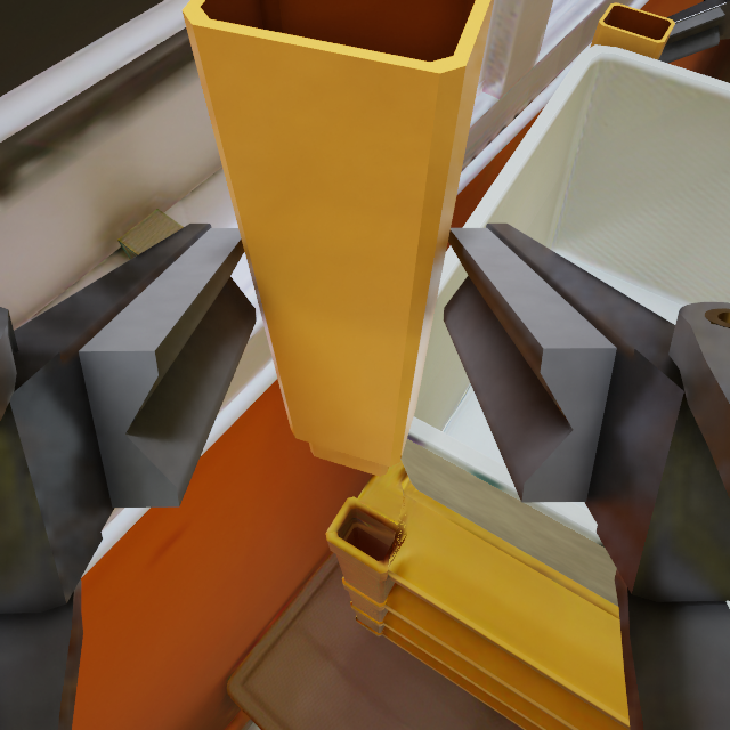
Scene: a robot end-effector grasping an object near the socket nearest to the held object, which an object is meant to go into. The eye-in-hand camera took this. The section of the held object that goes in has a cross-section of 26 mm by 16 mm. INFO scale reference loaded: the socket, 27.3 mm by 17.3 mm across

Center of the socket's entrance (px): (366, 533)
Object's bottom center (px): (354, 444)
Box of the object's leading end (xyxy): [308, 412, 399, 478]
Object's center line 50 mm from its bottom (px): (352, 370)
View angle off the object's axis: 22 deg
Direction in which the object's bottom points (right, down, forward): [-0.01, 0.50, 0.87]
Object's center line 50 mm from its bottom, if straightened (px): (348, 374)
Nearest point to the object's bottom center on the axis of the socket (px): (362, 454)
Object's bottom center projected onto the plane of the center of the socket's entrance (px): (361, 526)

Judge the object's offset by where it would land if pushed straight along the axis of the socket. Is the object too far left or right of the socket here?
left

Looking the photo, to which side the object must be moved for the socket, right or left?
Right

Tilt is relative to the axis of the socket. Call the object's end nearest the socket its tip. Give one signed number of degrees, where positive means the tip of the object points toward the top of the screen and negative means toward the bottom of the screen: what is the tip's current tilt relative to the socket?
-2

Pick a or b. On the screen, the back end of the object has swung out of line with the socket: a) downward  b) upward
b

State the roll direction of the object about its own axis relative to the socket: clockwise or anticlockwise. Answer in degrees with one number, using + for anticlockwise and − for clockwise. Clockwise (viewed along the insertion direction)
14

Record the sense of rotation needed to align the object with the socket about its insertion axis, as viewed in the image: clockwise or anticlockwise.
clockwise

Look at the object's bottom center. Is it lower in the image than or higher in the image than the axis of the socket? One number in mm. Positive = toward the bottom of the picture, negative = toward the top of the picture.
-4

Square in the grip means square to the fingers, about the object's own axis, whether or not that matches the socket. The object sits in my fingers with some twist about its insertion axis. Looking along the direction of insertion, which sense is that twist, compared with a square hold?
Clockwise

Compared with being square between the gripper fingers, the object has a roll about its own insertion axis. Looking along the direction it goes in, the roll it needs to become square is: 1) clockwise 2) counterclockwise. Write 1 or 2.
2
